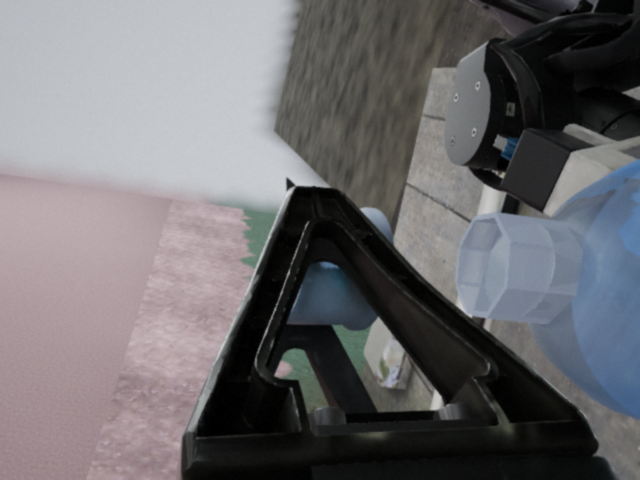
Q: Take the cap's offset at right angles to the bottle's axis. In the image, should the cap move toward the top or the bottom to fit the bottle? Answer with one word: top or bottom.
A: top

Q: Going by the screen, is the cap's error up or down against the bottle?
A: The error is down on the screen.

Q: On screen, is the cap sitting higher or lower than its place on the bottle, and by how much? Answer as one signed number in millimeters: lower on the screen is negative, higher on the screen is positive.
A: -5.3 mm

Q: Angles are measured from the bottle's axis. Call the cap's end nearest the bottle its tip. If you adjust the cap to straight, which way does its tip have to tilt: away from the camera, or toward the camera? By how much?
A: Toward the camera, 8 degrees

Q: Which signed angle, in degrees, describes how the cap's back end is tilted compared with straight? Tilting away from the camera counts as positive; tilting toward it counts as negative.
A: -8°

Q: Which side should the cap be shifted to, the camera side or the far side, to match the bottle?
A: The camera side, 12.1 mm.
